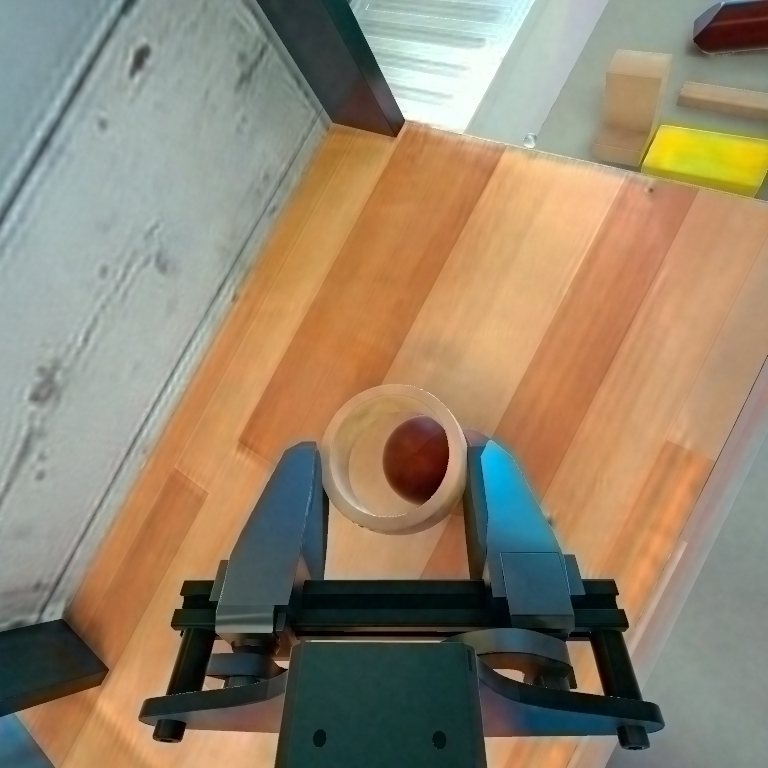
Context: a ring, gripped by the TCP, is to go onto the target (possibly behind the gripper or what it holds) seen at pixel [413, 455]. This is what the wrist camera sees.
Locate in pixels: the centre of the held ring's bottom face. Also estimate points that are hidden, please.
(401, 464)

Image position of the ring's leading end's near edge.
(467, 484)

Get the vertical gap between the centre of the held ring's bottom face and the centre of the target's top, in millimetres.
4 mm

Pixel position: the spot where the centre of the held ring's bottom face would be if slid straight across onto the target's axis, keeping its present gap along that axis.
(410, 454)

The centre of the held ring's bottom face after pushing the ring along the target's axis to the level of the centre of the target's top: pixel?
(405, 465)

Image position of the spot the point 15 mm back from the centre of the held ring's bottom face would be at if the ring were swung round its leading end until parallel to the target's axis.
(384, 460)

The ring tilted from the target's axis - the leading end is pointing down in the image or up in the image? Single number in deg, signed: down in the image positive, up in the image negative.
+7.7

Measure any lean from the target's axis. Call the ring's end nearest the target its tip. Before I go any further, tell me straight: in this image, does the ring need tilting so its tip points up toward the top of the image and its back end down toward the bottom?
Yes

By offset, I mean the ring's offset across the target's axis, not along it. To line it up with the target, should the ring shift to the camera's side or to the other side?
the camera's side

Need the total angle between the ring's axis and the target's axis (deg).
8.0 degrees
